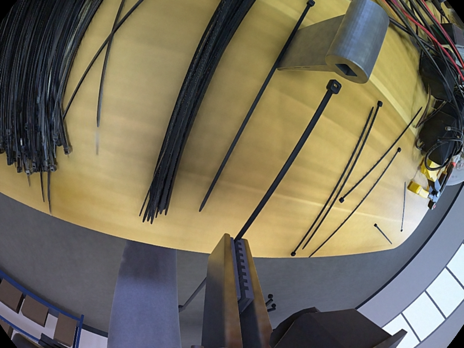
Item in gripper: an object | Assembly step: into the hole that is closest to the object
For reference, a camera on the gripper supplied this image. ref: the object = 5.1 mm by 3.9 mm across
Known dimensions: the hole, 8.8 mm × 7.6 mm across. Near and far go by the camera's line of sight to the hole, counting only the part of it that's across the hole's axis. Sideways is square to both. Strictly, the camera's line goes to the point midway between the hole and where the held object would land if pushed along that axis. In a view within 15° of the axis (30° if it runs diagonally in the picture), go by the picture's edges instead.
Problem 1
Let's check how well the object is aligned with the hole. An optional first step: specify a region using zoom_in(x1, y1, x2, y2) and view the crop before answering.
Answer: zoom_in(300, 50, 400, 150)
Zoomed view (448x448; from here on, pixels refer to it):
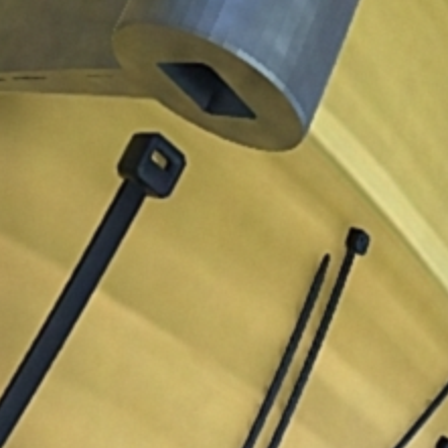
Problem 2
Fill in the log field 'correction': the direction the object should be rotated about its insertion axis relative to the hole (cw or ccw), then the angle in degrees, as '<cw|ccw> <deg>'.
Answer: cw 7
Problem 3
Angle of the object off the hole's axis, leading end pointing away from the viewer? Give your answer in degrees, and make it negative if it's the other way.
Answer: 0
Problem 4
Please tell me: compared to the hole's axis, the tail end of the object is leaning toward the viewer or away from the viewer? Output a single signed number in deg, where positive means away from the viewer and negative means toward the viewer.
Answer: 0
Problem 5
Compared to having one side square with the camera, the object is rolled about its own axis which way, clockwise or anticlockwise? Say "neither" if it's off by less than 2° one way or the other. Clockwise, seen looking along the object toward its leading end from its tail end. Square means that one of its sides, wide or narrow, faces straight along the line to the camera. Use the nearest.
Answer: Clockwise
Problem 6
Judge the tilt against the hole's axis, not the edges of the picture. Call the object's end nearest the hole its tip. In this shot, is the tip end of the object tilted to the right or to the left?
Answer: It's tilted to the right.
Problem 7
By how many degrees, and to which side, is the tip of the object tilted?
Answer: 2° to the right
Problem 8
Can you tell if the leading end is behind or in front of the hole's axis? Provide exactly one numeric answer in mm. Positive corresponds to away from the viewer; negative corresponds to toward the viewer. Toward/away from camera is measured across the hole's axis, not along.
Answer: 3.8
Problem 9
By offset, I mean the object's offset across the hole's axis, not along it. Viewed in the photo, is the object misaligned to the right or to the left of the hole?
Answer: Left
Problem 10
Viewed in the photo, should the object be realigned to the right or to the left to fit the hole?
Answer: Right
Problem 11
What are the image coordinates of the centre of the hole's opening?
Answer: (206,90)
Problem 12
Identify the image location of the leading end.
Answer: (163,143)
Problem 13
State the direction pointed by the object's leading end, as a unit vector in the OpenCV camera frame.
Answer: [0.46, -0.82, -0.34]
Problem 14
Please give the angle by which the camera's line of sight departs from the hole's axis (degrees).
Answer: 66
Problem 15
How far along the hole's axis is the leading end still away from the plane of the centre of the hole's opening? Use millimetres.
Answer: 6.1 mm
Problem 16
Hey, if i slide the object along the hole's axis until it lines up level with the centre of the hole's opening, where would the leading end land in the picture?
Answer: (185,95)
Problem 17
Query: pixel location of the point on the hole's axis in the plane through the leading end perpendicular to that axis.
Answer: (183,140)
